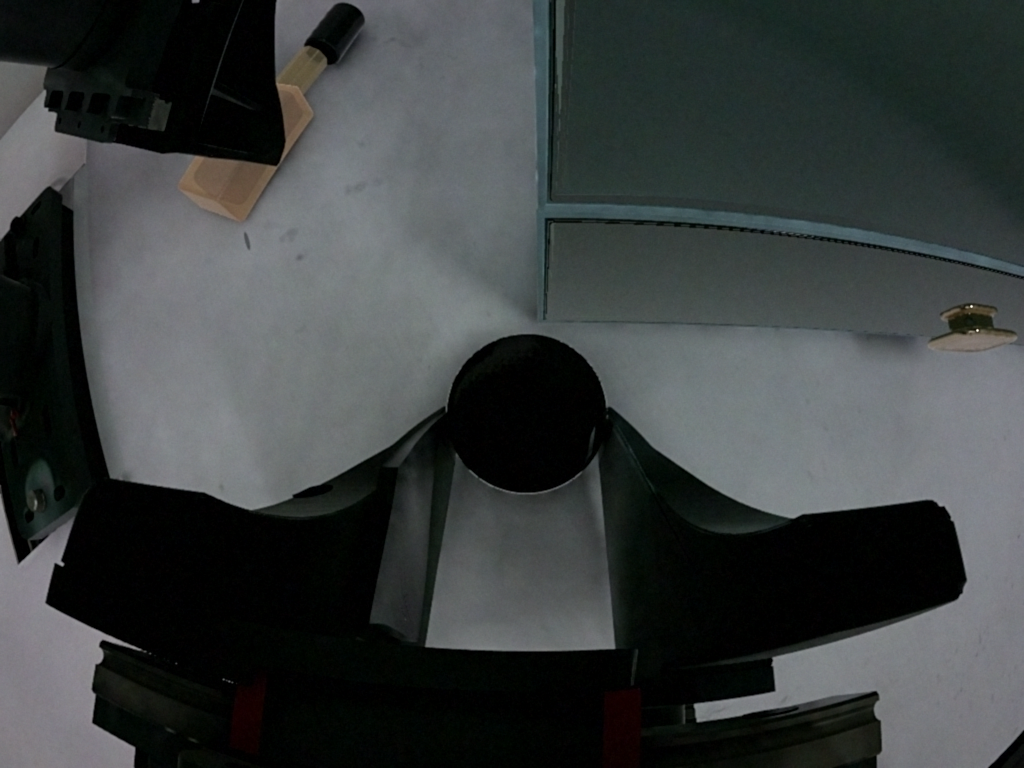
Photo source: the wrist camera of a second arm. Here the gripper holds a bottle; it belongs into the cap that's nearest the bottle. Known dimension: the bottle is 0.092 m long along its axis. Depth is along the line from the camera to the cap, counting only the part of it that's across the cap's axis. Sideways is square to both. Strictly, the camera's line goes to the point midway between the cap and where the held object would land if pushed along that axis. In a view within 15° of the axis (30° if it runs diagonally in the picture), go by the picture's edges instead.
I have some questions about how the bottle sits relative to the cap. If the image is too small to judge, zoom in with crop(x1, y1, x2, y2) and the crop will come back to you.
crop(250, 20, 350, 120)
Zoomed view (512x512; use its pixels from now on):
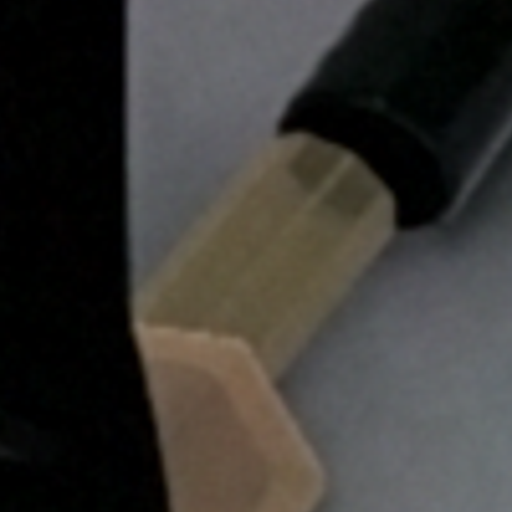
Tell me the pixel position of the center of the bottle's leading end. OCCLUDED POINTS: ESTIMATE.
(329, 188)
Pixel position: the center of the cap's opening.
(364, 165)
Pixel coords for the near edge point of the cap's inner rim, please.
(395, 122)
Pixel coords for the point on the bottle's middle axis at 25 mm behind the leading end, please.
(183, 367)
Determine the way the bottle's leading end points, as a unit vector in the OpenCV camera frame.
[0.41, -0.90, 0.13]
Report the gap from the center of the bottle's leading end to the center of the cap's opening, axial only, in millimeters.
4 mm
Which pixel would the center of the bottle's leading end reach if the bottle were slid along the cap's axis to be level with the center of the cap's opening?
(346, 163)
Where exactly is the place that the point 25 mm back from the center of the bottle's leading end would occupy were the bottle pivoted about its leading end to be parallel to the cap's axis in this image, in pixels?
(207, 370)
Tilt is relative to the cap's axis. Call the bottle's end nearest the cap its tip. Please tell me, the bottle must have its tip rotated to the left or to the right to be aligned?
To the left.
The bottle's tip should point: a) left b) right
a
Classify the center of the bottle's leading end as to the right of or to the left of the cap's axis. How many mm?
left, 2 mm
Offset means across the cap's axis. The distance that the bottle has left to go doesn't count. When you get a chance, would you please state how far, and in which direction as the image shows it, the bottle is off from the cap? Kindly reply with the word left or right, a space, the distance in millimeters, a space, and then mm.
left 2 mm
